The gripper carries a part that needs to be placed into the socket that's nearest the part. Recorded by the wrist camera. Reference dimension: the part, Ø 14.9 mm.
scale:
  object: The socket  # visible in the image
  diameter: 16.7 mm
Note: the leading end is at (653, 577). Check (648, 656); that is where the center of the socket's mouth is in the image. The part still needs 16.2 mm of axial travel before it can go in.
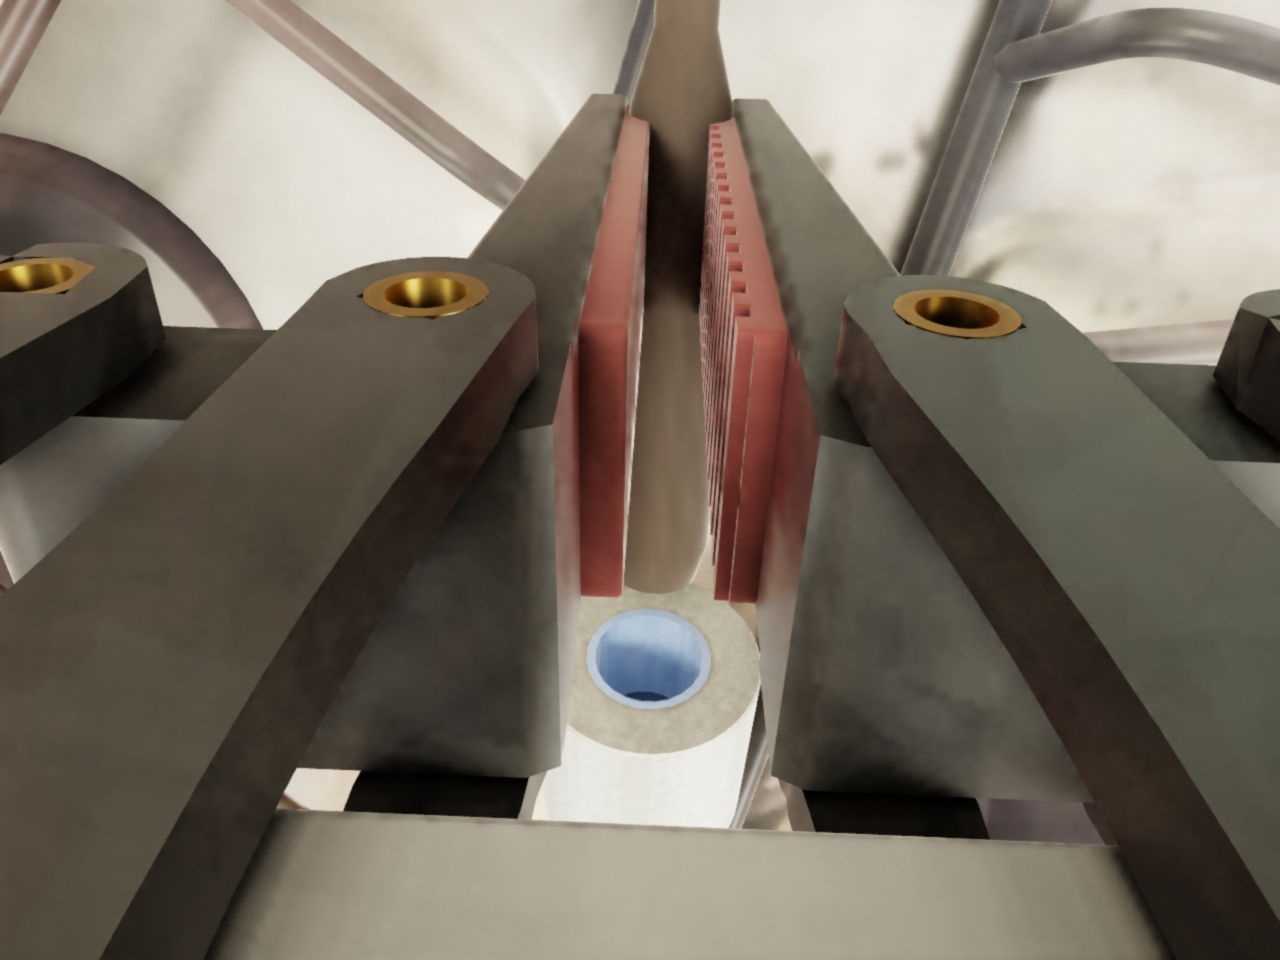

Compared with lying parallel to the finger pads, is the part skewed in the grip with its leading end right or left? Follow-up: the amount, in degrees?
1° left
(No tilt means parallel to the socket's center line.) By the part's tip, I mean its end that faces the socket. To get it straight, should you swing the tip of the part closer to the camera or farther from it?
farther
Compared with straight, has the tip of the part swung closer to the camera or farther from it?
closer
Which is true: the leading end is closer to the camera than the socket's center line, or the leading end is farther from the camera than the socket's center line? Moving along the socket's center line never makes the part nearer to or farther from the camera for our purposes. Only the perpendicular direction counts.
farther
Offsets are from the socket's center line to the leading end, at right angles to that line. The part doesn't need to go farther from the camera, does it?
No, it doesn't.
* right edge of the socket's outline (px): (702, 660)
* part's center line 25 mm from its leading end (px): (663, 419)
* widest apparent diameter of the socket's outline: 107 px
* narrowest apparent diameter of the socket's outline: 86 px
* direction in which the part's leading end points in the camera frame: [-0.04, 0.90, 0.44]
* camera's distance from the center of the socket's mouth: 15.2 cm
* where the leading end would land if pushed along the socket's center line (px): (649, 646)
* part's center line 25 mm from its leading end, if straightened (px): (662, 445)
